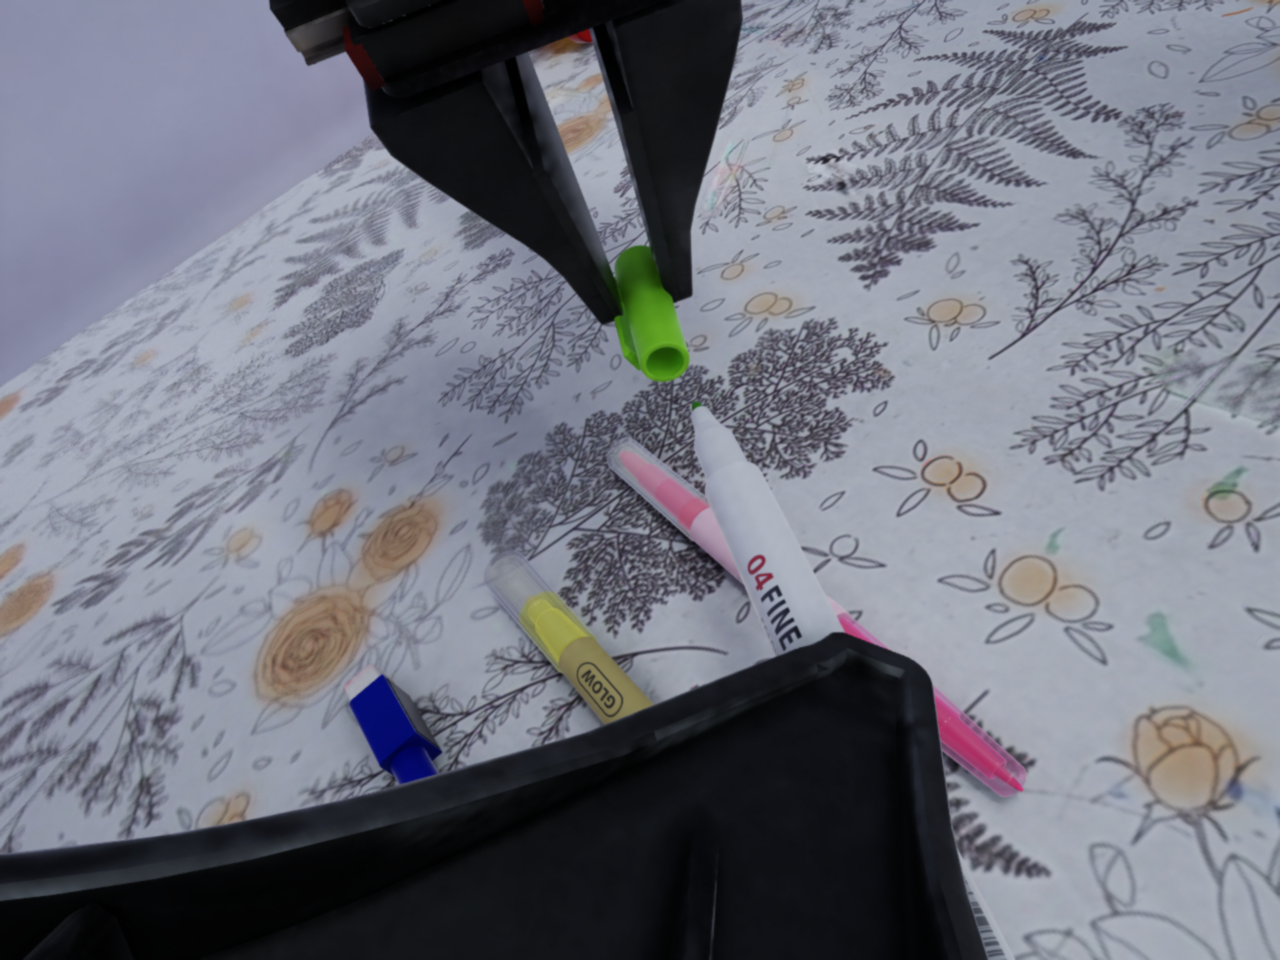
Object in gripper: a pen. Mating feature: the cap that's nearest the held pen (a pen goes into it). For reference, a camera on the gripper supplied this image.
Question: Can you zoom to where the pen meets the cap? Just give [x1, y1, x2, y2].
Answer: [510, 220, 850, 560]
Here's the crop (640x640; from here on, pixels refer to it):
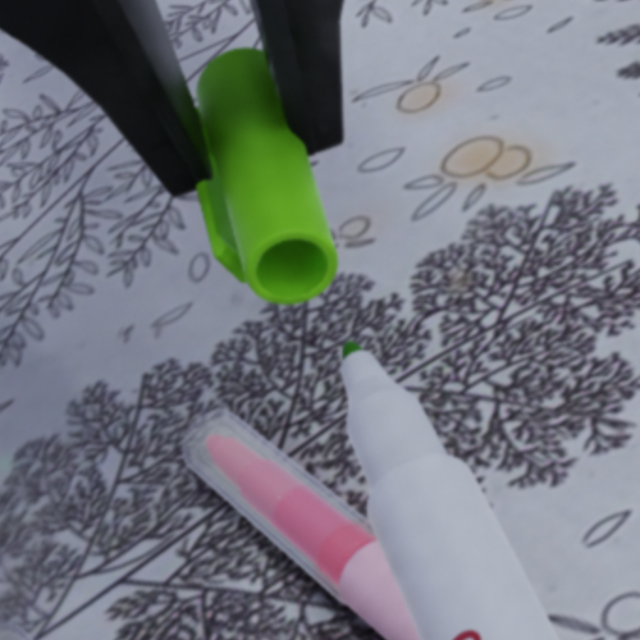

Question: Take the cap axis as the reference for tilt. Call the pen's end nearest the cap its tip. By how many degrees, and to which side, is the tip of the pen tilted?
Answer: 6° to the left

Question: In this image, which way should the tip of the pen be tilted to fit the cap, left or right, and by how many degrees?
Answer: Right, 6 degrees

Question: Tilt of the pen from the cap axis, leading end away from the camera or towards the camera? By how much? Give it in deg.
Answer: away, 1 degree

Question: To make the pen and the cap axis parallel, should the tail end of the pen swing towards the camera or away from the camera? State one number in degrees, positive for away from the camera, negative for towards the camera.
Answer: +1

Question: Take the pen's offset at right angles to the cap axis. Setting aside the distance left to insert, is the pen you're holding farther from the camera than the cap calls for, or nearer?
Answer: Nearer
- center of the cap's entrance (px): (291, 268)
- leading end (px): (347, 342)
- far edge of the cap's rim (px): (299, 295)
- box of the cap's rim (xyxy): [256, 239, 326, 296]
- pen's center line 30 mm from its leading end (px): (443, 544)
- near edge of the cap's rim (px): (283, 240)
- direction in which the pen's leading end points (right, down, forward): [-0.23, -0.66, 0.72]
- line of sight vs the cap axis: 38 degrees
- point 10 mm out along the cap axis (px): (306, 321)
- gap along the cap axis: 26.3 mm
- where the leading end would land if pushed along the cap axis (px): (303, 196)
